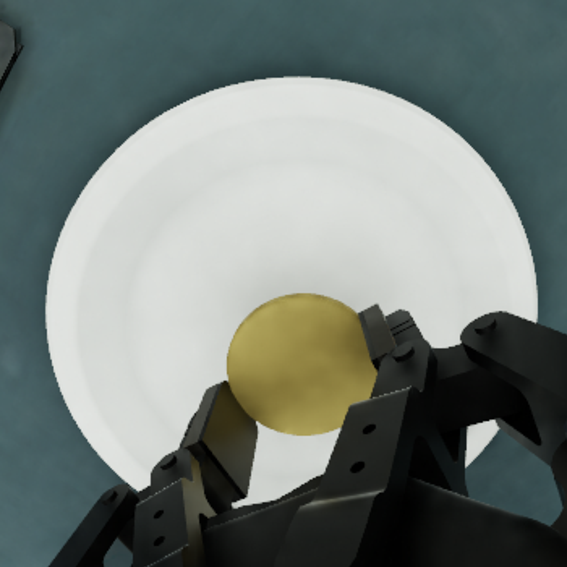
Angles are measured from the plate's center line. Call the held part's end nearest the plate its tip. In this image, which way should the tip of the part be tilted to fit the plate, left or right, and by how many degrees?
Left, 6 degrees
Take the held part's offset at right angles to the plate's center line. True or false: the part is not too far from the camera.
True
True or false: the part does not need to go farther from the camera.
False
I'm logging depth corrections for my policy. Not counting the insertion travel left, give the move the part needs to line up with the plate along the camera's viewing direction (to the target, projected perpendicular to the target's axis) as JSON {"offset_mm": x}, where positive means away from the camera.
{"offset_mm": 8.5}
